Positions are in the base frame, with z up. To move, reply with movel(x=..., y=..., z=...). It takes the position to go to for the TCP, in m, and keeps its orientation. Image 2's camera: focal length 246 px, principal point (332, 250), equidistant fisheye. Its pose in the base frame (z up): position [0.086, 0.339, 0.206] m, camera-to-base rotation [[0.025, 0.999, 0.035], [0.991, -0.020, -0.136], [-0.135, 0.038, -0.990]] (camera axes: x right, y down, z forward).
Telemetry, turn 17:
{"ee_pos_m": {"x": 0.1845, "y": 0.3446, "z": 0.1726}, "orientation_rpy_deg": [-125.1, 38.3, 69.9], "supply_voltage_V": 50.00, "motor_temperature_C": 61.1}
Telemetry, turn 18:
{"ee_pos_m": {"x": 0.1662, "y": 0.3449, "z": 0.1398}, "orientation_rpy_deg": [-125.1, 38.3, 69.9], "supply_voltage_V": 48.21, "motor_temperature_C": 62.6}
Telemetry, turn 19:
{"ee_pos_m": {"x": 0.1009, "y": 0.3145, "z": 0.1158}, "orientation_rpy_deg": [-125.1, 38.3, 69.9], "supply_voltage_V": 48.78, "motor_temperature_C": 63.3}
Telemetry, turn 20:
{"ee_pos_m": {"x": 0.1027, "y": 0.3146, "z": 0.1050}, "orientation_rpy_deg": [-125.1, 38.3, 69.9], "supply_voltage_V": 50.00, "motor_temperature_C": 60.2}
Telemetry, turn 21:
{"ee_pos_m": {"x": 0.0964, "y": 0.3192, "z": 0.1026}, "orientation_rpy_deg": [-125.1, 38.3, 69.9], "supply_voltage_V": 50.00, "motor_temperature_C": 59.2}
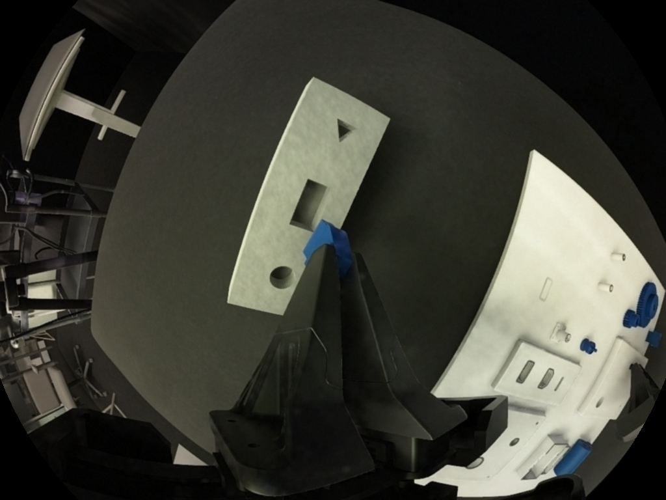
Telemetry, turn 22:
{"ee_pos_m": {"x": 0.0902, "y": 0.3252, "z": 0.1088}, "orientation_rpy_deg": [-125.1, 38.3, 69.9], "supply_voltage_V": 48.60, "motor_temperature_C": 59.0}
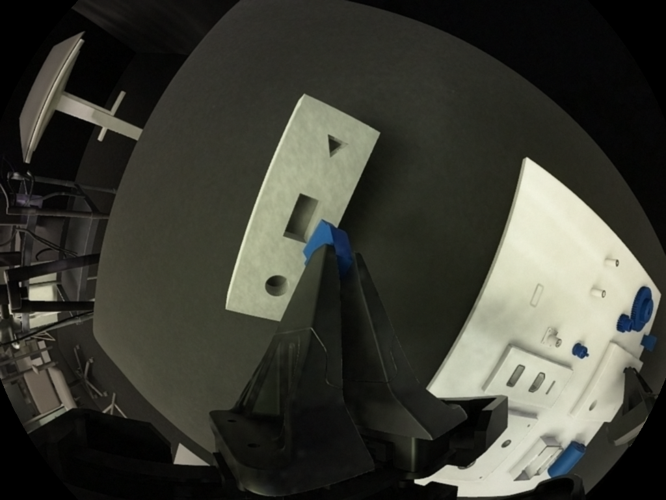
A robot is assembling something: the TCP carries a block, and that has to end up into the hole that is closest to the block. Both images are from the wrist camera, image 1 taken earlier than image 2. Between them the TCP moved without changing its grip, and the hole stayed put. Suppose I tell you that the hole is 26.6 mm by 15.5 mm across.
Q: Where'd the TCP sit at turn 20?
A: {"x": 0.1027, "y": 0.3146, "z": 0.1050}
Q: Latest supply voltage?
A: 48.60 V
